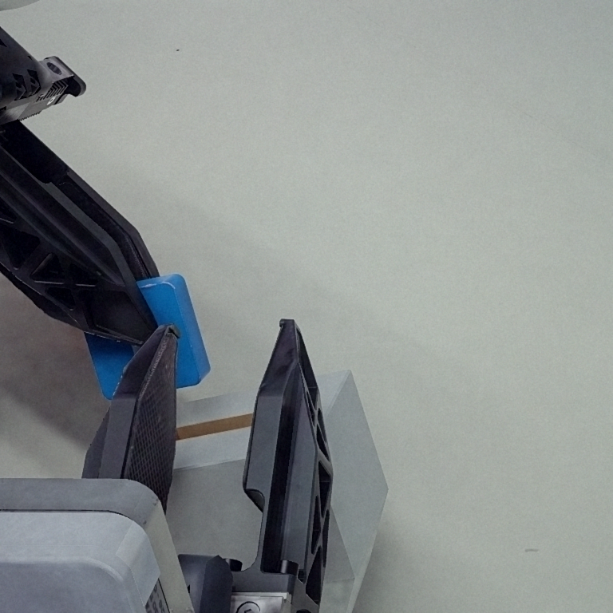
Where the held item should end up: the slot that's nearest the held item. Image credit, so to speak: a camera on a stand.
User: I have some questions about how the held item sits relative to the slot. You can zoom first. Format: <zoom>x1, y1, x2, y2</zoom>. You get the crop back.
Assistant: <zoom>20, 200, 340, 520</zoom>
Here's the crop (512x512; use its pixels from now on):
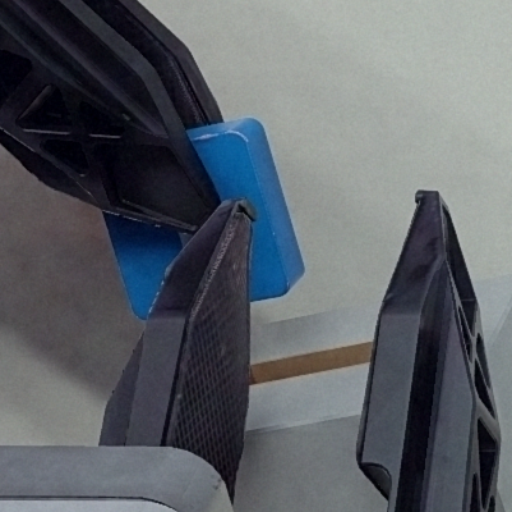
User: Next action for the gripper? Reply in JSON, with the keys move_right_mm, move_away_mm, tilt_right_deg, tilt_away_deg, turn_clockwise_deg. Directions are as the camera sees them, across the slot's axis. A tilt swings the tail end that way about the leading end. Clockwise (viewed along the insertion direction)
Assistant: {"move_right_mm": 13.5, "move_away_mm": -10.4, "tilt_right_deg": -3, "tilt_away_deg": -3, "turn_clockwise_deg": 0}
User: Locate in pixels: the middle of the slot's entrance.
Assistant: (321, 361)
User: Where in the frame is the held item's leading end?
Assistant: (222, 301)
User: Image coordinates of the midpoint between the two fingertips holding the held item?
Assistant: (231, 215)
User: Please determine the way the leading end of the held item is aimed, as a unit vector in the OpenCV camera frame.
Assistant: [0.26, 0.94, 0.22]
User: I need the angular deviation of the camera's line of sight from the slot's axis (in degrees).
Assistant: 70 degrees
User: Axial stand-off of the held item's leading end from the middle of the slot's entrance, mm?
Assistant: 14.0 mm
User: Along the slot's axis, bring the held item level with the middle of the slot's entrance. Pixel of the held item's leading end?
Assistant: (246, 368)
